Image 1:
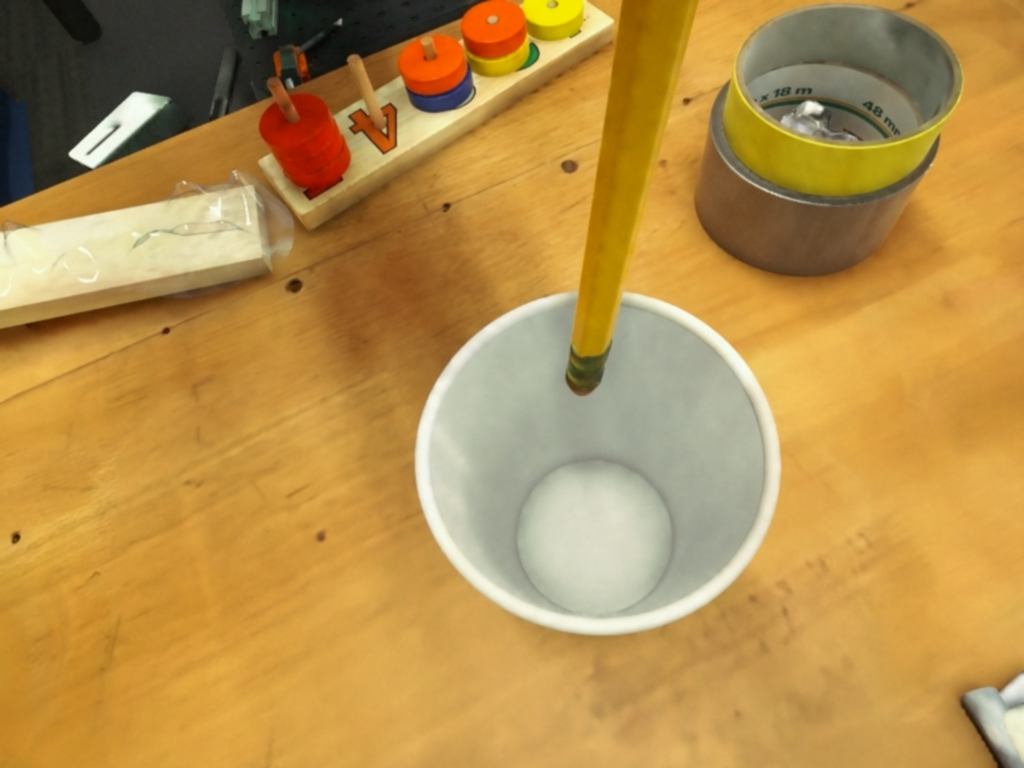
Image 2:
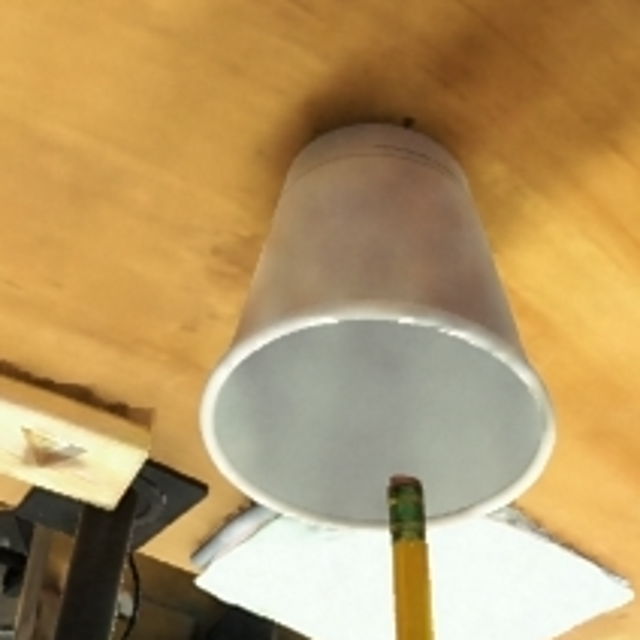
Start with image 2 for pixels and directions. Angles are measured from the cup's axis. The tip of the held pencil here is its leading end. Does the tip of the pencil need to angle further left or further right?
Further right
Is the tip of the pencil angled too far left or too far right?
Too far left
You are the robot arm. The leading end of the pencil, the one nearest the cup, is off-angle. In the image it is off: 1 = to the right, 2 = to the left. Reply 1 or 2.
2
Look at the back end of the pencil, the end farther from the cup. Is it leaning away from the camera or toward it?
Away
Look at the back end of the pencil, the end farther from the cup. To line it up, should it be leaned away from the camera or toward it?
Toward it
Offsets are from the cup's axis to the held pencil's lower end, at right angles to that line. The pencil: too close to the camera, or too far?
Too close
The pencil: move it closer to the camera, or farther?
Farther
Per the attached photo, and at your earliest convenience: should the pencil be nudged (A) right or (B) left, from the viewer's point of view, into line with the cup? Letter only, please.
B
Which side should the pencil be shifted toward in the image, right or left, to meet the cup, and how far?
Left, 7 mm
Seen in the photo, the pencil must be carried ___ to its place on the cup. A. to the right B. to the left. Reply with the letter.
B
